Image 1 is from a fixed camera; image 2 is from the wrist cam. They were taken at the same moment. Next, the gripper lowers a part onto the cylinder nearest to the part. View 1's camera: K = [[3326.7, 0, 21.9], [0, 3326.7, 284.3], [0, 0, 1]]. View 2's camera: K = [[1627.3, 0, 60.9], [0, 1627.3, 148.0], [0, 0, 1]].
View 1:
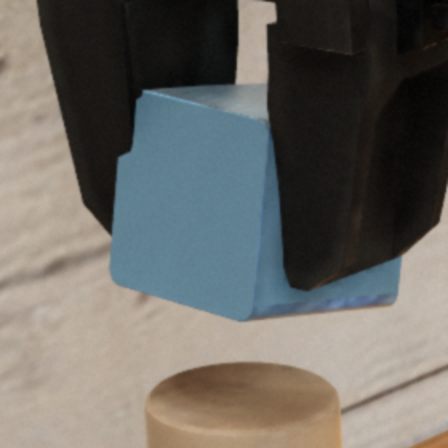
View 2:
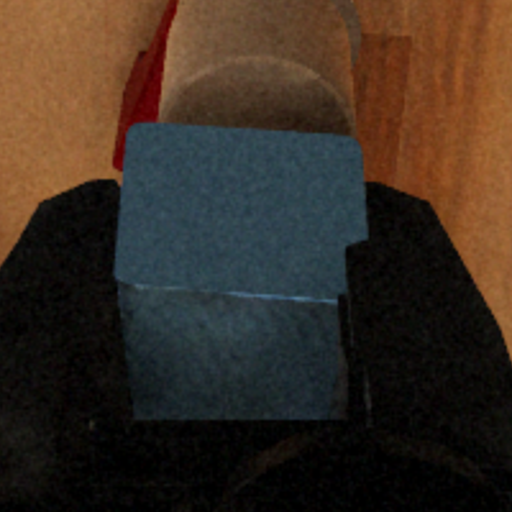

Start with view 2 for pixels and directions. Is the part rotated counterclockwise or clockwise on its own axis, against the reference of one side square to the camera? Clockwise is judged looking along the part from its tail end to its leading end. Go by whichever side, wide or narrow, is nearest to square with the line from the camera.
clockwise
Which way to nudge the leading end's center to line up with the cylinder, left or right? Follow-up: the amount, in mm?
2.8 mm right
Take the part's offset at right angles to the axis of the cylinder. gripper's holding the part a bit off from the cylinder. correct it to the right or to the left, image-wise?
to the right
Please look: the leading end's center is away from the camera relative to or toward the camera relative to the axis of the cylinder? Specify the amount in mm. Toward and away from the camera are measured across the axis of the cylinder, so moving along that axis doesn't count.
0.0 mm
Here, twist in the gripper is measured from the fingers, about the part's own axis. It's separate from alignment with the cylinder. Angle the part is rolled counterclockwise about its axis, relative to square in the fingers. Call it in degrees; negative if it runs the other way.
-7
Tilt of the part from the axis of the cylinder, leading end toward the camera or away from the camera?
toward
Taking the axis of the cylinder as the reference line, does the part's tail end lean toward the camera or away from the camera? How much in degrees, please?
11 deg away
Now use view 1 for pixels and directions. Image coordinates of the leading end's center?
(251, 296)
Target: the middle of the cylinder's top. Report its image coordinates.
(241, 393)
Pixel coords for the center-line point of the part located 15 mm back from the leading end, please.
(260, 194)
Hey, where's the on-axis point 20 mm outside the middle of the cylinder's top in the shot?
(236, 265)
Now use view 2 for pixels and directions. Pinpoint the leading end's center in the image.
(234, 206)
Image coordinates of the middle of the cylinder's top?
(255, 145)
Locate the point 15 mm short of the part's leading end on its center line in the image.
(233, 289)
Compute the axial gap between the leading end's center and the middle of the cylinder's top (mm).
15.8
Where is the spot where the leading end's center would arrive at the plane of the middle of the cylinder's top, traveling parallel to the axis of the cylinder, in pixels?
(236, 145)
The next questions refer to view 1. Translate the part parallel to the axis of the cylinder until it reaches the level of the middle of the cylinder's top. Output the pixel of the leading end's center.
(255, 397)
